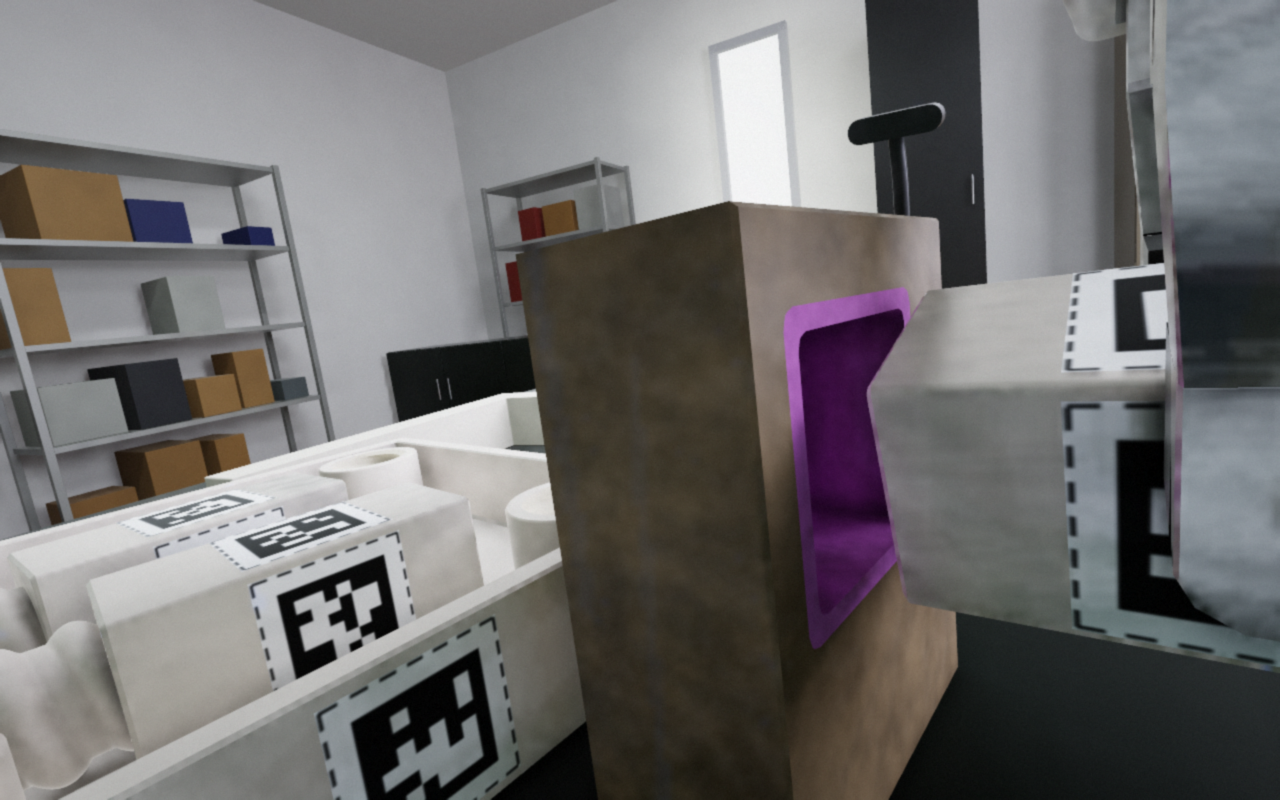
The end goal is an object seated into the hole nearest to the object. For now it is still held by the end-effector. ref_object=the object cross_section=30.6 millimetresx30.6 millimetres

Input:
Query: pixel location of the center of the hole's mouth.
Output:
(866, 445)

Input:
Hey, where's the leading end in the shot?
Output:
(914, 437)

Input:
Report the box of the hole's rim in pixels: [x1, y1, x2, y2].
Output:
[797, 307, 914, 622]

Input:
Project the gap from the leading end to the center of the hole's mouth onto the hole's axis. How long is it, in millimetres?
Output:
4.3 mm

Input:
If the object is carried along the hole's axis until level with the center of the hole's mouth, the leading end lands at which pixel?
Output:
(880, 435)

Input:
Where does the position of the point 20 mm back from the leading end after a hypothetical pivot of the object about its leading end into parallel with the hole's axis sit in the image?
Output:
(1108, 447)

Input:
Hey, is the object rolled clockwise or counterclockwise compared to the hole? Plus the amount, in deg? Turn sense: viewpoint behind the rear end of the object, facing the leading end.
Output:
Counterclockwise, 17°

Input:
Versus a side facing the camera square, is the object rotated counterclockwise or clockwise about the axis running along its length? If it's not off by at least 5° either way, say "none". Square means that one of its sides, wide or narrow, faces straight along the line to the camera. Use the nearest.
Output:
Counterclockwise

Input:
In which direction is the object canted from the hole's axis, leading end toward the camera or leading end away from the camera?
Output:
Toward

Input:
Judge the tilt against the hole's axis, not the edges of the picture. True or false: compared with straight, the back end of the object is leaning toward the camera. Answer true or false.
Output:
false

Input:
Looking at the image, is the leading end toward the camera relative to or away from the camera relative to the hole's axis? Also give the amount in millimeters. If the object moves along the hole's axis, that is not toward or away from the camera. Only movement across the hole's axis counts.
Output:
Away, 4.7 mm

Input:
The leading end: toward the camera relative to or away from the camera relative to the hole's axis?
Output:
Away

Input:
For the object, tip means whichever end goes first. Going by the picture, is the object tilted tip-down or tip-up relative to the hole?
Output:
tip-down

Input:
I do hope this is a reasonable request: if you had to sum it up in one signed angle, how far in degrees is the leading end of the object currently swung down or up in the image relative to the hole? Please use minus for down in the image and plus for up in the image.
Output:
-2°
